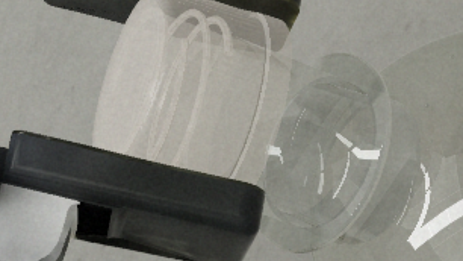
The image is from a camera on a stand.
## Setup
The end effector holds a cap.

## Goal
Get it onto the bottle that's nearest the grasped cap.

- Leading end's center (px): (248, 119)
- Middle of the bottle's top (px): (307, 148)
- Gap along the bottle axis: 11.1 mm
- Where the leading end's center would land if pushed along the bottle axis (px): (304, 140)
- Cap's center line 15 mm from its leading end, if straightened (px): (168, 89)

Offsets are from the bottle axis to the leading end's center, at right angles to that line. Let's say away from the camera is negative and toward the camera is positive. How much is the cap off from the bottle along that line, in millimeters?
-1.3 mm

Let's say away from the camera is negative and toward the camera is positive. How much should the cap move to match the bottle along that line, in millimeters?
+1.3 mm

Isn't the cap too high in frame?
Yes

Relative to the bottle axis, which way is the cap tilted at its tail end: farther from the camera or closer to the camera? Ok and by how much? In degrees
Farther, 17 degrees

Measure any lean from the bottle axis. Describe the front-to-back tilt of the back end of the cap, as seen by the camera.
Leaning away from the camera
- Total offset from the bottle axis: 1.7 mm
